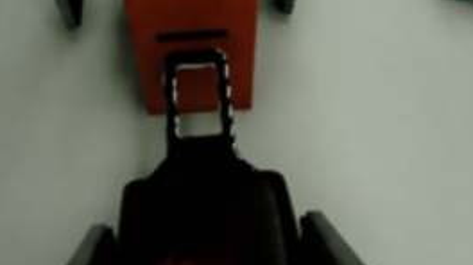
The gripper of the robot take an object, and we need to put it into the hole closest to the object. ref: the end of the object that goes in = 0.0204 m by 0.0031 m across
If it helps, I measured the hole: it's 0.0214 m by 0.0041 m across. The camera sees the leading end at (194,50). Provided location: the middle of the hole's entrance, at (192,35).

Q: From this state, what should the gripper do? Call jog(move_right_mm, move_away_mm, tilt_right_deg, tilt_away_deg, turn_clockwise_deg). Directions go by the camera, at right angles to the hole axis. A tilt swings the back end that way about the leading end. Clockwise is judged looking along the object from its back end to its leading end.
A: jog(-0.6, 1.6, -1, -13, -1)
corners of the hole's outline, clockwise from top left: (158,34), (224,29), (224,37), (160,41)
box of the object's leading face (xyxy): [165, 47, 223, 54]
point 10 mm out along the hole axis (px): (193,60)
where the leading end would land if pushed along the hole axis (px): (193,32)
